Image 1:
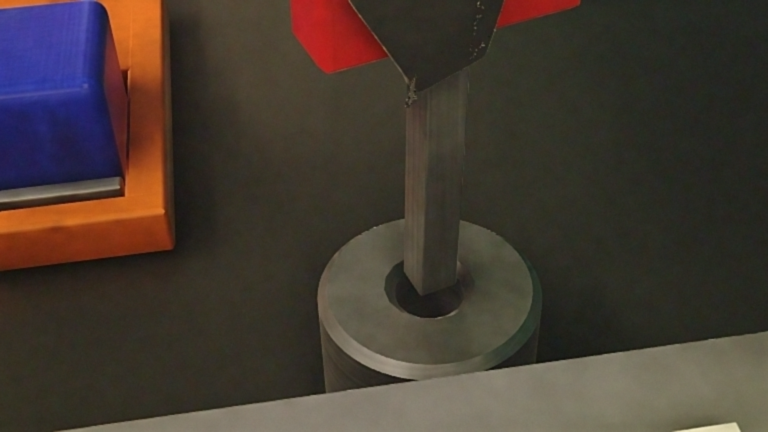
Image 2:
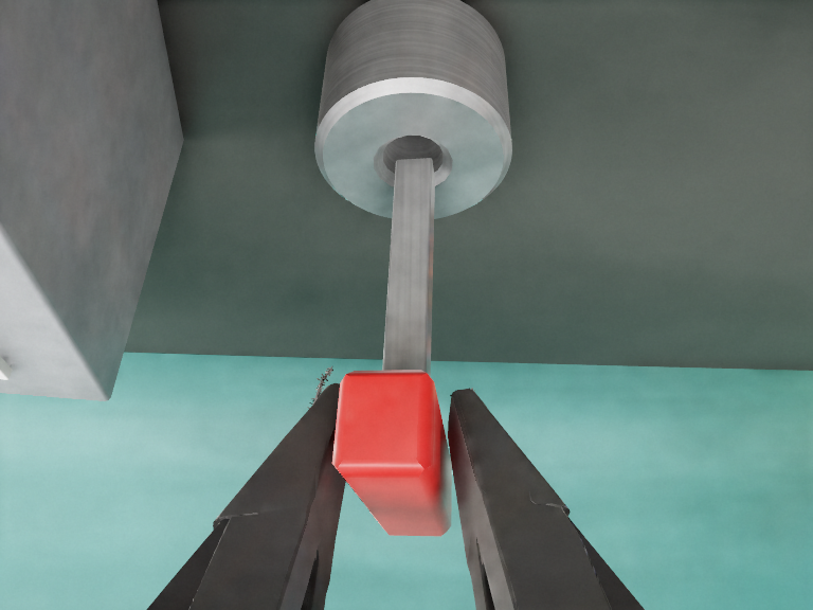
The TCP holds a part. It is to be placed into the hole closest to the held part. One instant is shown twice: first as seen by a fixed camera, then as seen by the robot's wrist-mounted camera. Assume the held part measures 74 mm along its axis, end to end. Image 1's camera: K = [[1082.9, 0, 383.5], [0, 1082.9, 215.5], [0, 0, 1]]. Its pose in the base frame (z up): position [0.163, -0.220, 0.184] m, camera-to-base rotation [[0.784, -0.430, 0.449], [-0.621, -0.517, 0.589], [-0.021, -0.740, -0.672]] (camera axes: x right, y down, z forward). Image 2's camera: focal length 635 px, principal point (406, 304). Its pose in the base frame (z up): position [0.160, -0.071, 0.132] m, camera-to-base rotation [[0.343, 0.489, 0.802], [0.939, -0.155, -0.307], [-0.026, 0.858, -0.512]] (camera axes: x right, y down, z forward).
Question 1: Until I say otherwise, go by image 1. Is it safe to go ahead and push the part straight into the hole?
Yes. It's lined up and straight, so push it straight in.
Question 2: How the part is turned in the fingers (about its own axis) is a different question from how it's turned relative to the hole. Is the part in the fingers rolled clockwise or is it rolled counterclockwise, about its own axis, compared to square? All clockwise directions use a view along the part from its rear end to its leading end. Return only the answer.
counterclockwise
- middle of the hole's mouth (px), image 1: (429, 285)
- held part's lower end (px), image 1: (429, 278)
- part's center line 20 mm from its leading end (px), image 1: (432, 202)
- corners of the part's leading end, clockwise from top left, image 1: (402, 271), (438, 259), (457, 285), (420, 298)
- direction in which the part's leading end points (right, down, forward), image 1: [0.00, 0.73, 0.68]
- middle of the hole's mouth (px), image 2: (412, 164)
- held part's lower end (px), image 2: (415, 169)
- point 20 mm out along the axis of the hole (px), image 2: (410, 236)
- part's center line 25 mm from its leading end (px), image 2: (411, 263)
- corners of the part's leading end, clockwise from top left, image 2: (395, 157), (432, 155), (435, 180), (400, 182)
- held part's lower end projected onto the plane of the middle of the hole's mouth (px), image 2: (415, 165)
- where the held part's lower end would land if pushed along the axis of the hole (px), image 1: (429, 282)
